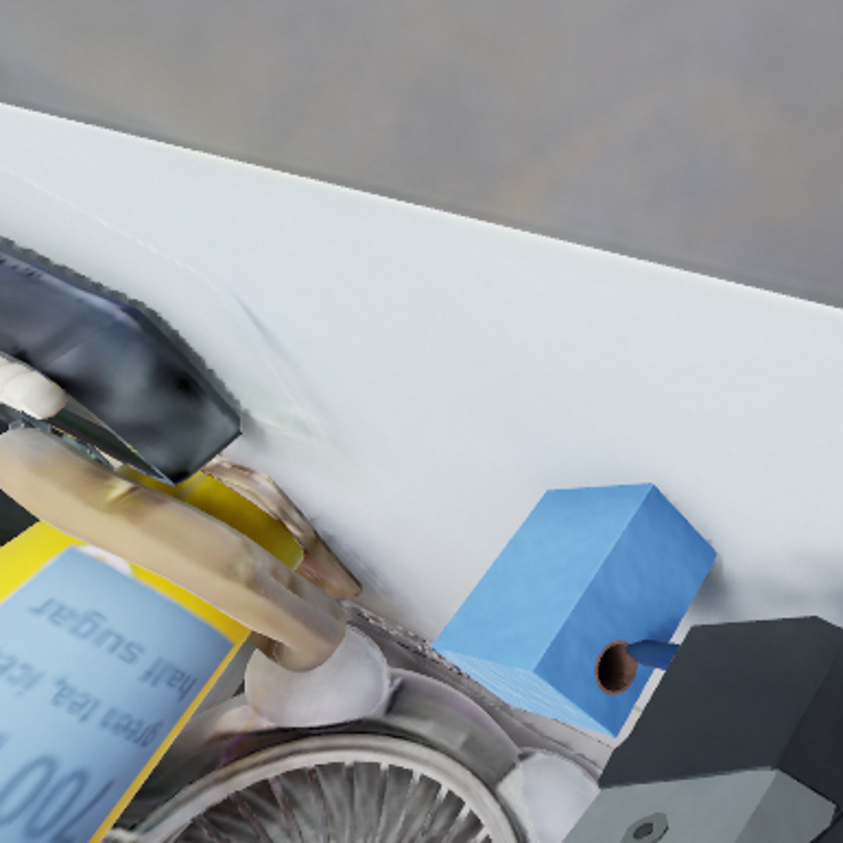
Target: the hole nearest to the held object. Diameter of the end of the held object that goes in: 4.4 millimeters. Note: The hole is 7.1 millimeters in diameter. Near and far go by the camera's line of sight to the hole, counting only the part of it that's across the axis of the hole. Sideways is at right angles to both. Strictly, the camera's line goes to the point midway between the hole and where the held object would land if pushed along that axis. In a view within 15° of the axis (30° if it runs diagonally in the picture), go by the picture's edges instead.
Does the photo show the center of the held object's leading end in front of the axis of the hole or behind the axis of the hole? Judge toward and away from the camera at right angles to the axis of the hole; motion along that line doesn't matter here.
Behind
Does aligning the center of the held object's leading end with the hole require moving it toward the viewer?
Yes
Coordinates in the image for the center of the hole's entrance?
(616, 667)
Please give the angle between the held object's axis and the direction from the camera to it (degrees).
39°
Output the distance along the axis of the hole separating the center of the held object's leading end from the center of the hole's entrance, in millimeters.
0.4 mm
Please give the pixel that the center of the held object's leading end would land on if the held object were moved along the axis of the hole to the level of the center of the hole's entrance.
(628, 648)
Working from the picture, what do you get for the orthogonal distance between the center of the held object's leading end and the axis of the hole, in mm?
3.5 mm
